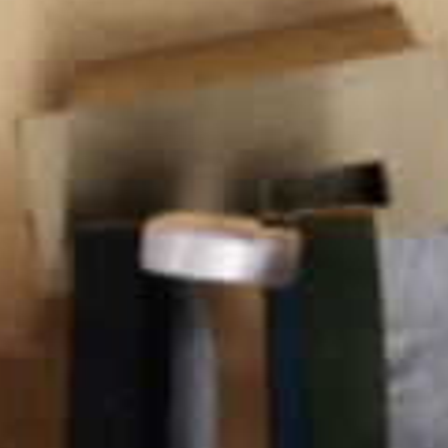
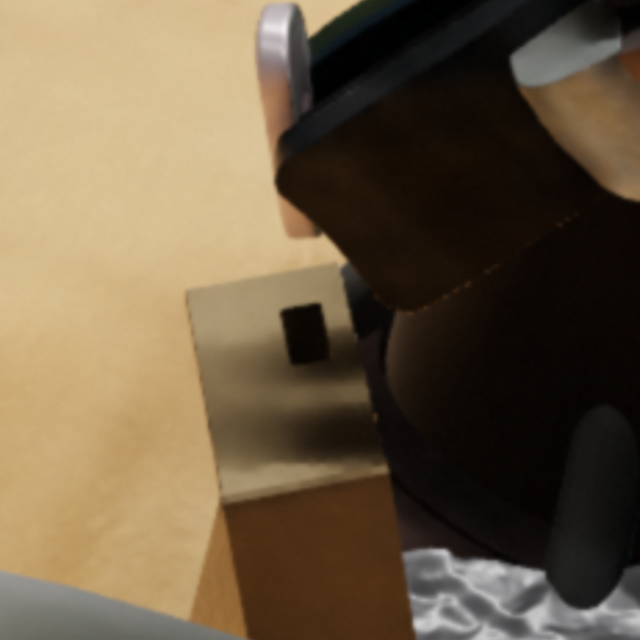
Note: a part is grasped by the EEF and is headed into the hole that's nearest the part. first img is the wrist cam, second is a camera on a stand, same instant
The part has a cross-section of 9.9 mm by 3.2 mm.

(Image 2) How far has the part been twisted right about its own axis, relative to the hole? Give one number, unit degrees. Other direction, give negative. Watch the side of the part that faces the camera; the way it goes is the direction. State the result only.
-16.2
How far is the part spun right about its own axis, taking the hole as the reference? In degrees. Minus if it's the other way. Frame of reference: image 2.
-16.2
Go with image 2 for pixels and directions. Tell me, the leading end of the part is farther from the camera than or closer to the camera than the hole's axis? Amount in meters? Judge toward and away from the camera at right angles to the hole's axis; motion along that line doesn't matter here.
0.0070 m closer
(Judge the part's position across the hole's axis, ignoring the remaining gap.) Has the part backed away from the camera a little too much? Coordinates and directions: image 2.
No
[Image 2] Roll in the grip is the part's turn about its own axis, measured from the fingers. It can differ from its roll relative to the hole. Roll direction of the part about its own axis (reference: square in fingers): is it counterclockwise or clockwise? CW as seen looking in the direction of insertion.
clockwise
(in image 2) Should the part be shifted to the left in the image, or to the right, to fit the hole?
It should be shifted to the left.
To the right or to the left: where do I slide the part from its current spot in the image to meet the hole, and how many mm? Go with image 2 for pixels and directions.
To the left, 2.2 mm
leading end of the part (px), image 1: (237, 238)
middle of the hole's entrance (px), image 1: (326, 194)
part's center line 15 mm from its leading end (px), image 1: (224, 248)
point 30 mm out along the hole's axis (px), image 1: (324, 198)
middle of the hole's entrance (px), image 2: (306, 333)
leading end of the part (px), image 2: (310, 227)
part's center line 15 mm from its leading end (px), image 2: (289, 95)
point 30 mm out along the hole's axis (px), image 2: (261, 77)
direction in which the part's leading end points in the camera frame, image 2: [0.11, 0.85, 0.51]
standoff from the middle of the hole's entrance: 0.0164 m
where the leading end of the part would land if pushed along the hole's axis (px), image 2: (334, 367)
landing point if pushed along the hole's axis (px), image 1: (249, 231)
